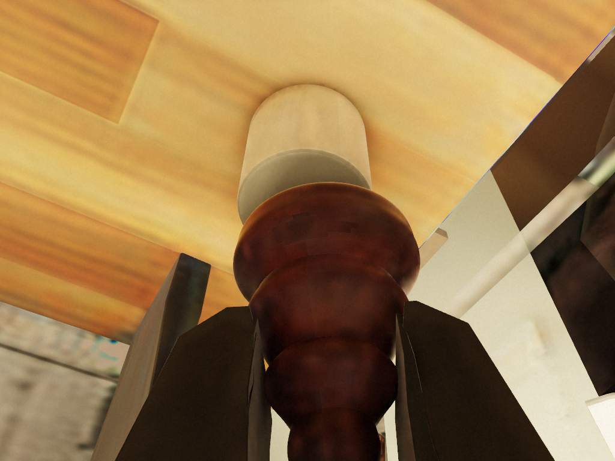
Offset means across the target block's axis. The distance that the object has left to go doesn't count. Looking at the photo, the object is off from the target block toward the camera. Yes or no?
Yes

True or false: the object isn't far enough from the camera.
True

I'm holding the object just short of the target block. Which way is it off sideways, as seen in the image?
Right.

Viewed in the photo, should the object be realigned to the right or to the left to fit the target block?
Left

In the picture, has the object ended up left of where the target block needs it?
No

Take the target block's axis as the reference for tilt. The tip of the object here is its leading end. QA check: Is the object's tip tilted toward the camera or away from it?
The tip is tilted 7° toward the camera.

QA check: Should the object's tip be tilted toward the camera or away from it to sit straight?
The tip should be tilted 7° away from the camera.
